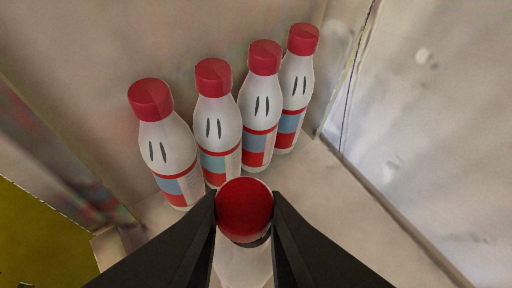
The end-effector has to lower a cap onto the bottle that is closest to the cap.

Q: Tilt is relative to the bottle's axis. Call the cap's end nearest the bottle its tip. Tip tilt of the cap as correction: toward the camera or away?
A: As correction, the tip should be tilted 5° toward the camera.

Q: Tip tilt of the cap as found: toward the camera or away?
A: As found, the tip is tilted 5° away from the camera.

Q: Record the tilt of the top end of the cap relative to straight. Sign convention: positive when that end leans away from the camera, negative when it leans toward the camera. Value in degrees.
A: -5°

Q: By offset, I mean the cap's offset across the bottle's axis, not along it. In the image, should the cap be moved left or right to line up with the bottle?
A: Right

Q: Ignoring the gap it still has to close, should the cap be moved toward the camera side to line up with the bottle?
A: Yes
